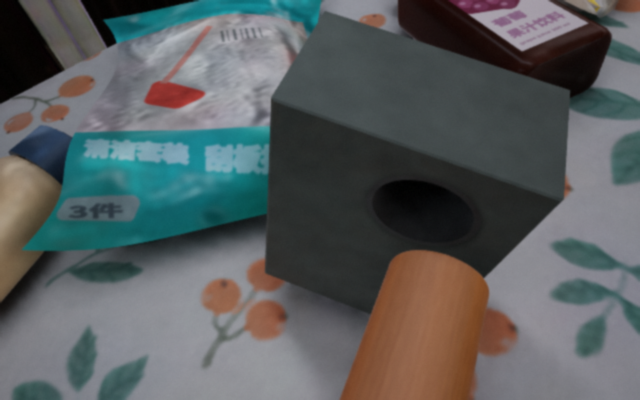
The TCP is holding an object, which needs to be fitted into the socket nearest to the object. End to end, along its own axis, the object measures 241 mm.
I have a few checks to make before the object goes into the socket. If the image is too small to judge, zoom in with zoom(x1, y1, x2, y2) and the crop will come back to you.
zoom(260, 70, 590, 400)
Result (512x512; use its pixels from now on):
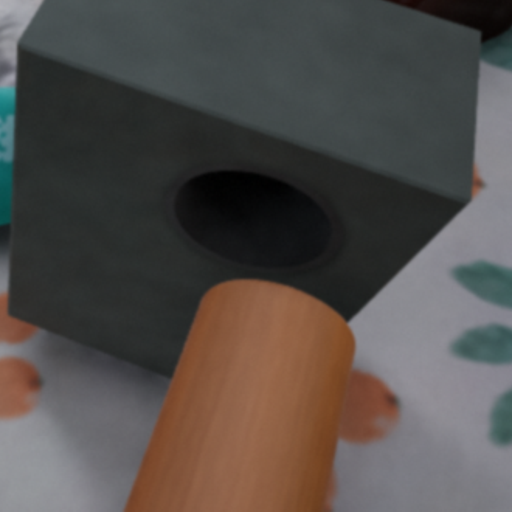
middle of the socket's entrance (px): [250, 222]
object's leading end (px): [276, 322]
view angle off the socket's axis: 54°
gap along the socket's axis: 15.4 mm
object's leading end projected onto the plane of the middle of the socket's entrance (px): [293, 250]
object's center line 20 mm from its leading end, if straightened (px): [251, 431]
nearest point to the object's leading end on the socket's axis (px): [230, 293]
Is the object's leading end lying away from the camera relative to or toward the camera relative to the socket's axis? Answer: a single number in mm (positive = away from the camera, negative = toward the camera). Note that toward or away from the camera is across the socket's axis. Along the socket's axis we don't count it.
5.3
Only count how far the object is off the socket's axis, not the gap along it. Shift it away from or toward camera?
Toward
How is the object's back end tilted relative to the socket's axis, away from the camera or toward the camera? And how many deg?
1° toward
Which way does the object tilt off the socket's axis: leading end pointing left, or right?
right
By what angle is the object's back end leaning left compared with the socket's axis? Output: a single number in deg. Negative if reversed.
2
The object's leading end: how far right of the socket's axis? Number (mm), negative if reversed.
8.6
